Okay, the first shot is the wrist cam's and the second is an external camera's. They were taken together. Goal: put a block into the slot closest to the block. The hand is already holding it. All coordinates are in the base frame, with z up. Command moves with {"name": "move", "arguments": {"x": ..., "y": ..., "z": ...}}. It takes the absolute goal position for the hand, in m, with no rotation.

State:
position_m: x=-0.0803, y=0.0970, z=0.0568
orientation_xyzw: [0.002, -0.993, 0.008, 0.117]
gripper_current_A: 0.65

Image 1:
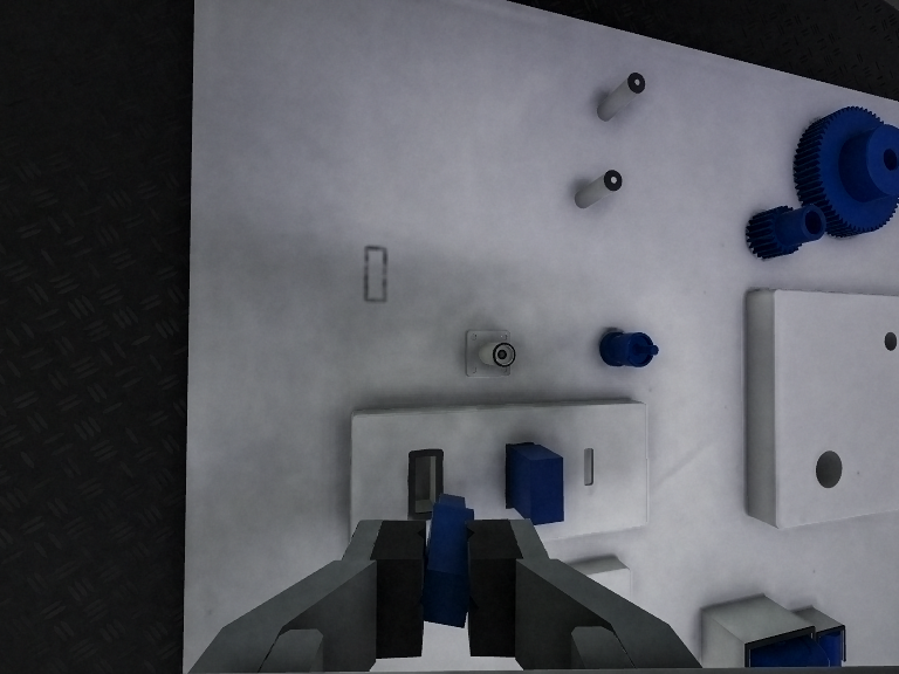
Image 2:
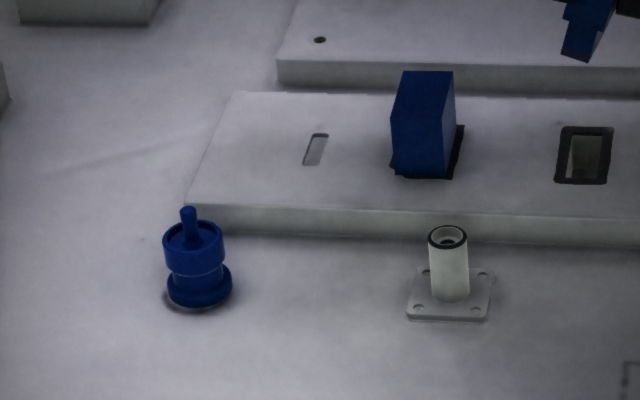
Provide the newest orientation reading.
[0.002, -0.993, 0.008, 0.117]
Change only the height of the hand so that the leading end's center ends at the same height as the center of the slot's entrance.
{"name": "move", "arguments": {"x": -0.0803, "y": 0.0970, "z": 0.0256}}
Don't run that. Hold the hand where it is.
{"name": "move", "arguments": {"x": -0.0803, "y": 0.0970, "z": 0.0568}}
